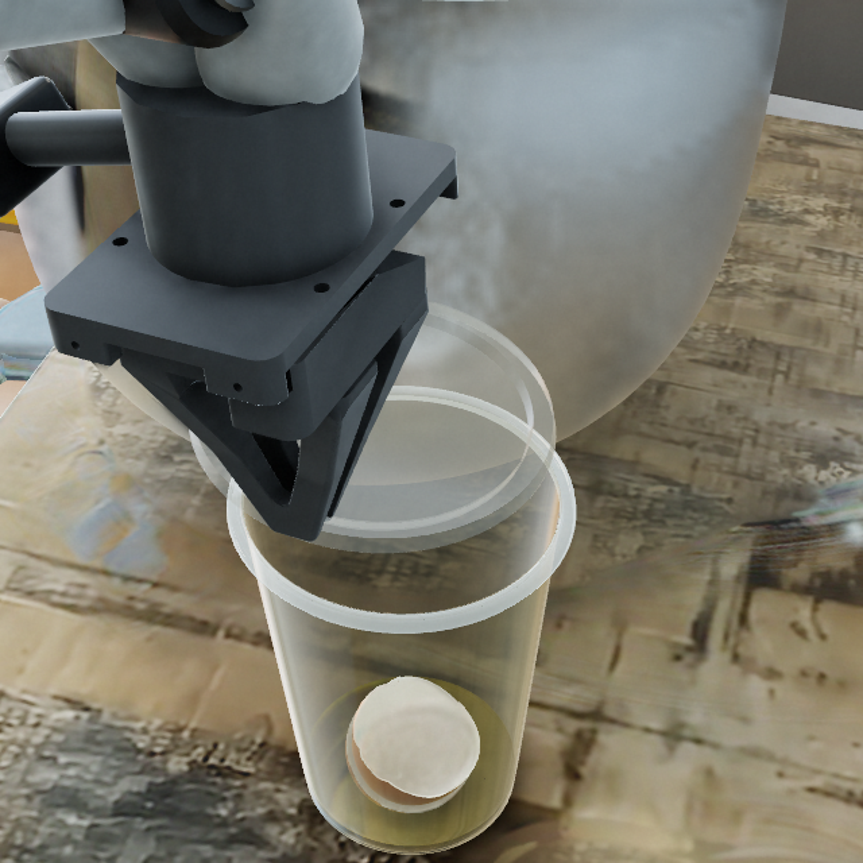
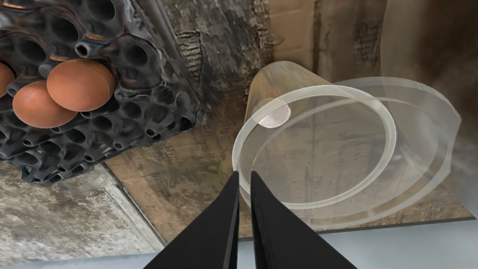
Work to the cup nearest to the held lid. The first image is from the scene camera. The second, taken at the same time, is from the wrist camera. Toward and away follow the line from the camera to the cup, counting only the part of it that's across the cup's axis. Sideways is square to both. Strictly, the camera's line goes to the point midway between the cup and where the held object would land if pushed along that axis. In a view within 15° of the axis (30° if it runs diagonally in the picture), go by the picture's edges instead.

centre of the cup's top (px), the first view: (401, 495)
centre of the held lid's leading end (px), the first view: (373, 418)
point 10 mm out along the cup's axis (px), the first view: (402, 471)
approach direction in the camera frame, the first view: [-0.02, 0.75, 0.66]
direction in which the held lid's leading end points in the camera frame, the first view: [-0.08, 0.72, 0.68]
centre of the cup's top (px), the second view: (310, 162)
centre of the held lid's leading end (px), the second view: (336, 172)
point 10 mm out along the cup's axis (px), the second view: (315, 172)
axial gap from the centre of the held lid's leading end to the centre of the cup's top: 22.4 mm
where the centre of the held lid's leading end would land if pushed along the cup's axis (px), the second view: (323, 147)
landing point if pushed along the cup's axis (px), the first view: (373, 471)

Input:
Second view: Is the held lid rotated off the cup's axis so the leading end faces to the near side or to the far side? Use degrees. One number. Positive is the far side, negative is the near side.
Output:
-3

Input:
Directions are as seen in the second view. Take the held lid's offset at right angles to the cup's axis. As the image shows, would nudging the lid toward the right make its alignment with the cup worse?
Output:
Yes

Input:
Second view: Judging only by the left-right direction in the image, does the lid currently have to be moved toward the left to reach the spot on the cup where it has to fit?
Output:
Yes

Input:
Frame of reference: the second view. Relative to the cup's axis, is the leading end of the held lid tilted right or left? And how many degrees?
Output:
right, 2 degrees

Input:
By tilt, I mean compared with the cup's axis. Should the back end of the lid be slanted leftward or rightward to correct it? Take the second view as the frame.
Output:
It should be slanted rightward.

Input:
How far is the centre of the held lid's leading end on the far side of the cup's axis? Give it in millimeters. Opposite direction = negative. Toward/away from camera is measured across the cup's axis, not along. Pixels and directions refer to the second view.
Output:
-8.5

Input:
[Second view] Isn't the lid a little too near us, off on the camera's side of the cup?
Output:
Yes

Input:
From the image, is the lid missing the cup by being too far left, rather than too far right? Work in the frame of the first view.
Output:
Yes

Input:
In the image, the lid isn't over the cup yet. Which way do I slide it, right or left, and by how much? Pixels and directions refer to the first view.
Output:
Right, 9.0 mm

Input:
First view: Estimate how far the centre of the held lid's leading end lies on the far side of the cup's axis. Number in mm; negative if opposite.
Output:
10.6

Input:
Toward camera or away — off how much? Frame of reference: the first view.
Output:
10.6 mm away from the camera.
